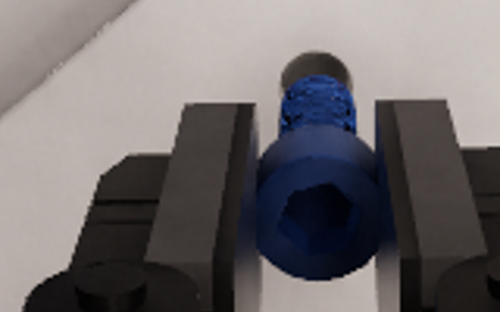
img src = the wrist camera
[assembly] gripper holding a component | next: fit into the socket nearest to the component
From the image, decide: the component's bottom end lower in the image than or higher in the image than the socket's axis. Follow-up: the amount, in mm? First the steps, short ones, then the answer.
Leading end at (317, 108), socket at (315, 88)
Gap along the axis ≈ 23.1 mm
Pushed straight in, it lands at (315, 89)
Its miss has a component of 1.6 px down in the image
Scale that way ≈ 8.11 px/mm
Offset = 1.6 / 8.11 = 0.2 mm
So: 0.2 mm lower

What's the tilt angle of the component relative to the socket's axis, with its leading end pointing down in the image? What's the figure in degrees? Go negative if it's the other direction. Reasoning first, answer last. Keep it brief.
Leading end at (317, 108)
20 mm back along its center line: (316, 184)
If it were straight, that would be at (320, 129)
The difference has a component of 55.6 px down in the image
At about 10.25 px/mm, that's 55.6 / 10.25 = 5.4 mm
Its back end leans asin(5.4 / 20) = 16° that way, so its leading end points up in the image
So: -16

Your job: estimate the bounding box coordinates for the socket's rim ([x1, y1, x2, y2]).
[279, 51, 352, 124]

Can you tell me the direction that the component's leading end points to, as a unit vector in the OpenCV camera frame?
[-0.02, -0.25, 0.97]

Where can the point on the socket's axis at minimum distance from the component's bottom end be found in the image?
(317, 106)

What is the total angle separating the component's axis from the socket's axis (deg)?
16
